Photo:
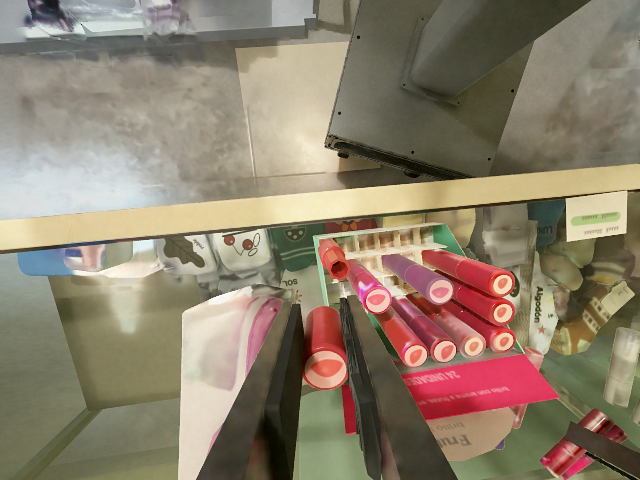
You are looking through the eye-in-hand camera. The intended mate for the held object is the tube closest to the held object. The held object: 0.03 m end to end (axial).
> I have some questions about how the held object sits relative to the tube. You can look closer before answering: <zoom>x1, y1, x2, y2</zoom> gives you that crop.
<zoom>210, 190, 390, 370</zoom>
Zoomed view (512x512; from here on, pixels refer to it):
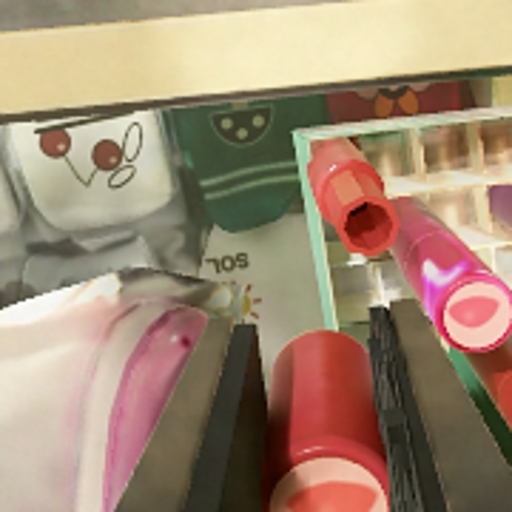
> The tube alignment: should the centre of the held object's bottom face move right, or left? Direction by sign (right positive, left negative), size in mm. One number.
16.3
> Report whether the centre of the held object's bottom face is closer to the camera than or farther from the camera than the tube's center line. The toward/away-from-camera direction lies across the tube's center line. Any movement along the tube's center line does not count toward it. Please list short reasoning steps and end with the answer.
Leading end at (323, 377), tube at (368, 226)
Gap along the axis ≈ 26.4 mm
Pushed straight on, it lands at (311, 311)
Its miss has a component of 62.1 px farther from the camera
Scale that way ≈ 4.75 px/mm
Offset = 62.1 / 4.75 = 13.1 mm
=> farther
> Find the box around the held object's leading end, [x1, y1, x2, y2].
[271, 328, 375, 424]
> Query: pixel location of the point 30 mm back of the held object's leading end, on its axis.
(328, 510)
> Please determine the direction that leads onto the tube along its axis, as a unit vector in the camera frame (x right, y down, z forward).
[-0.07, -0.15, 0.99]
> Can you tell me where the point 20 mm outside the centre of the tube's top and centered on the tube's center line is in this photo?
(387, 258)
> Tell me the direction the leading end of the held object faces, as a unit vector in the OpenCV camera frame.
[0.00, -0.16, 0.99]
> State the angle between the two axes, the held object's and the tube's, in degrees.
4 degrees
